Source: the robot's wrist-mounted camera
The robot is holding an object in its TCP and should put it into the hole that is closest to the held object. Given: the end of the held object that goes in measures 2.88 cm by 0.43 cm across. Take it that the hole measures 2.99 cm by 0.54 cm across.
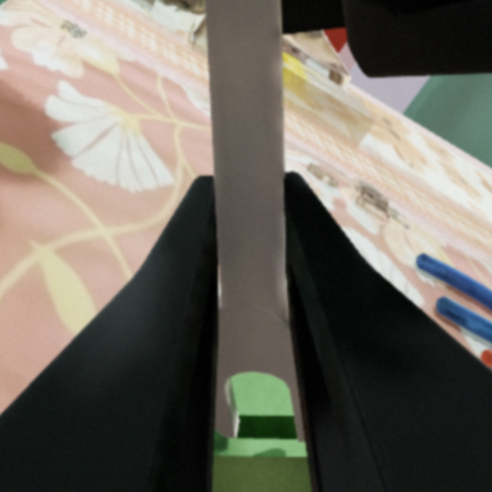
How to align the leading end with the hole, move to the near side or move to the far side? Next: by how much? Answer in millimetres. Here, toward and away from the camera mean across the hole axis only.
far side, 4 mm
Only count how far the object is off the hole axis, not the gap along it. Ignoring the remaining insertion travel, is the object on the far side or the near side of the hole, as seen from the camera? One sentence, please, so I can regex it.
It is on the near side.
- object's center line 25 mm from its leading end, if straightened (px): (261, 316)
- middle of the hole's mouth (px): (306, 427)
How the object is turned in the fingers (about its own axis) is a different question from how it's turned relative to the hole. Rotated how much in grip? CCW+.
-11°
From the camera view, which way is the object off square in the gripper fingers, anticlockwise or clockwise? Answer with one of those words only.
clockwise
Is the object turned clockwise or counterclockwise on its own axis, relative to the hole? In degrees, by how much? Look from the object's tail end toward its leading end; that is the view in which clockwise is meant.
clockwise, 10°
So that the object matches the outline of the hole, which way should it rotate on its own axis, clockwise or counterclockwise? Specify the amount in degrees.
counterclockwise, 10°
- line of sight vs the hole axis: 45°
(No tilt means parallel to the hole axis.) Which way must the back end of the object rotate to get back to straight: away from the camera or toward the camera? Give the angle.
Away from the camera, 6°
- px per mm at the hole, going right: 5.0
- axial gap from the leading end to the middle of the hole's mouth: 2 mm
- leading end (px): (259, 432)
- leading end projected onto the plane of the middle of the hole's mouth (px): (259, 442)
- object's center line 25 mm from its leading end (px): (253, 326)
